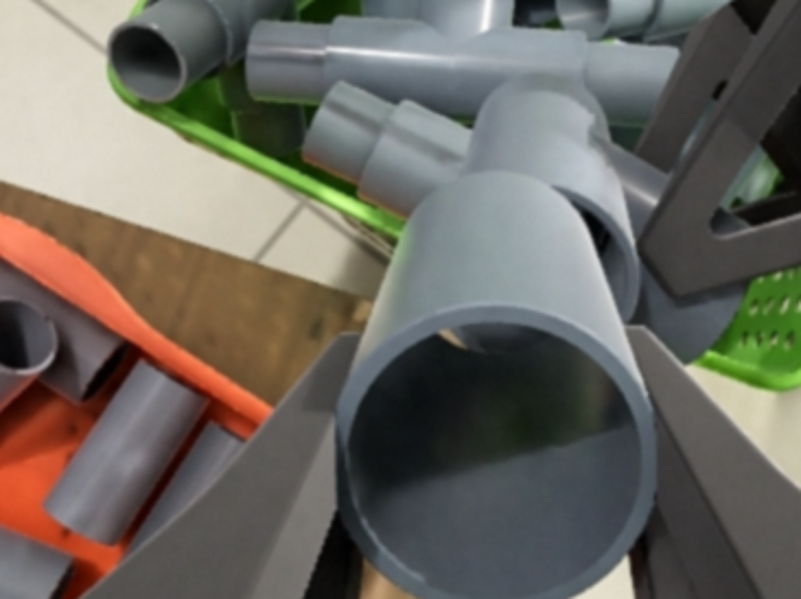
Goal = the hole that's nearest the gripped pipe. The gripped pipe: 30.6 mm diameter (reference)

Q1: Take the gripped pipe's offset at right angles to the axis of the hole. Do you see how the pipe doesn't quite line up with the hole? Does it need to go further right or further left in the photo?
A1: It needs to go further right.
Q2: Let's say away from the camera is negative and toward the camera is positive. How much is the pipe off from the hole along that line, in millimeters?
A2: +12.8 mm
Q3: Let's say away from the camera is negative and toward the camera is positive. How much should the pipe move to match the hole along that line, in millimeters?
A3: -12.8 mm
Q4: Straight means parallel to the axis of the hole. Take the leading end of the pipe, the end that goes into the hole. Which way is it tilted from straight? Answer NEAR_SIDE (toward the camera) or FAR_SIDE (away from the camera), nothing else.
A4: FAR_SIDE
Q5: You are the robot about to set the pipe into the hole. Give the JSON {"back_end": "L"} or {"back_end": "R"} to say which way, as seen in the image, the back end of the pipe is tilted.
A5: {"back_end": "R"}
